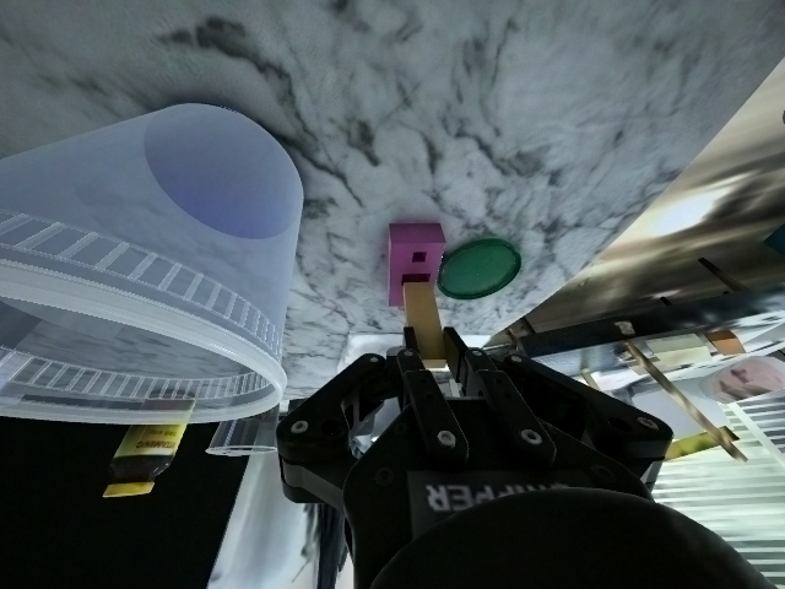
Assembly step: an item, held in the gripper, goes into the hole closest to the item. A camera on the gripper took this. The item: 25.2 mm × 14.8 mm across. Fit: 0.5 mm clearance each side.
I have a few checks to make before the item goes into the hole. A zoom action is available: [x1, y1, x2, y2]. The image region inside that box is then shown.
[330, 260, 460, 390]
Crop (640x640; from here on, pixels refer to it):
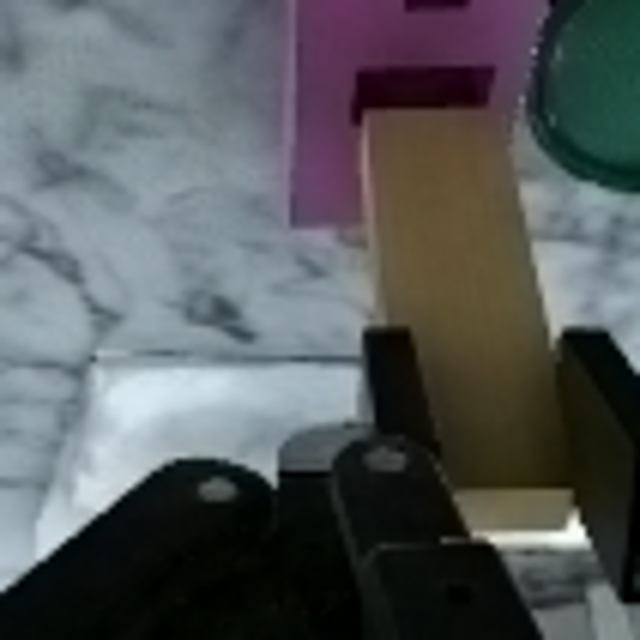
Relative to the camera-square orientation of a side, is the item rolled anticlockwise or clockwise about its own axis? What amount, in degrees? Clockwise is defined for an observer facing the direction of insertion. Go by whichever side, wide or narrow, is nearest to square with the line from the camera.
11° clockwise
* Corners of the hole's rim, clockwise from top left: (355, 69), (497, 65), (484, 121), (350, 125)
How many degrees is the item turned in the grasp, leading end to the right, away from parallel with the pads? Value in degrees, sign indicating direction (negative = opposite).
-2
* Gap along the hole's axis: 8.2 mm
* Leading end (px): (428, 134)
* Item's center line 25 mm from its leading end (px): (445, 240)
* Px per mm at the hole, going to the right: 5.3
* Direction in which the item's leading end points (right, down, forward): [-0.04, -0.75, 0.66]
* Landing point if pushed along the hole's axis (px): (422, 101)
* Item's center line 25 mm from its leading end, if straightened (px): (448, 245)
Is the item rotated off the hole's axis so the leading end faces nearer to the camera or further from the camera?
Further
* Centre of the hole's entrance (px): (422, 96)
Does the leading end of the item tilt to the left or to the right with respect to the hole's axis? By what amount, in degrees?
1° right
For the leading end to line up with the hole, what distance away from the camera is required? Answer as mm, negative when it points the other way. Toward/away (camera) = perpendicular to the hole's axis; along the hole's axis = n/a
-1.6
